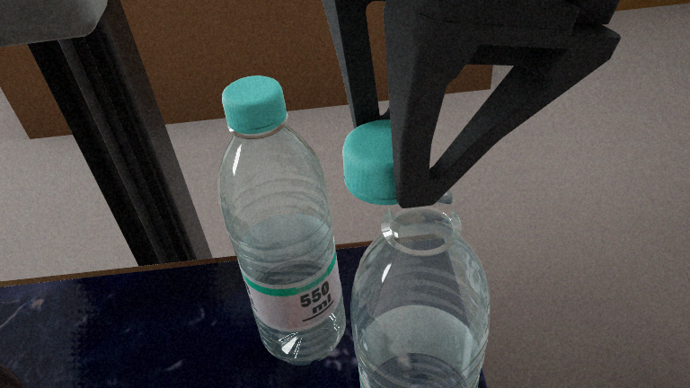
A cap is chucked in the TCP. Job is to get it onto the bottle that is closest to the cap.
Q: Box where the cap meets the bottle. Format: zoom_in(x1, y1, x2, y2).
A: zoom_in(240, 50, 490, 300)
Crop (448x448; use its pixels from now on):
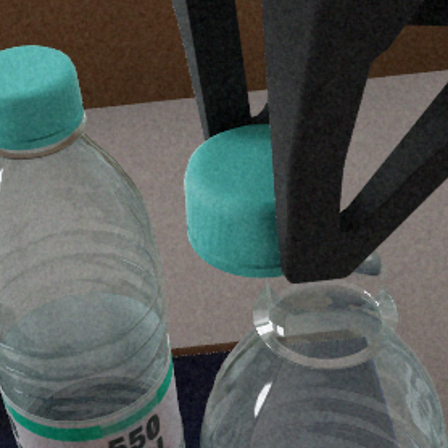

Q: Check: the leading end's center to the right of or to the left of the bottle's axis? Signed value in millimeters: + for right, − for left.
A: -13.2

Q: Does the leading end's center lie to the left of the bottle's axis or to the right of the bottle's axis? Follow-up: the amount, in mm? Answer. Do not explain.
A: 13.2 mm left
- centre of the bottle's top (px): (324, 311)
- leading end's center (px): (262, 227)
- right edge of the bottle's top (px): (398, 311)
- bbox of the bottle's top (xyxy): [254, 264, 397, 364]
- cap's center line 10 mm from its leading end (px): (261, 189)
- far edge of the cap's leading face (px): (263, 181)
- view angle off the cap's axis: 50°
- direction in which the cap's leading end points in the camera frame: [0.07, 0.74, 0.67]
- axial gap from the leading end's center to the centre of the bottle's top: 24.2 mm
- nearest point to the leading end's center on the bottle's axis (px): (326, 228)
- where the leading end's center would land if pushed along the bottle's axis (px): (265, 310)
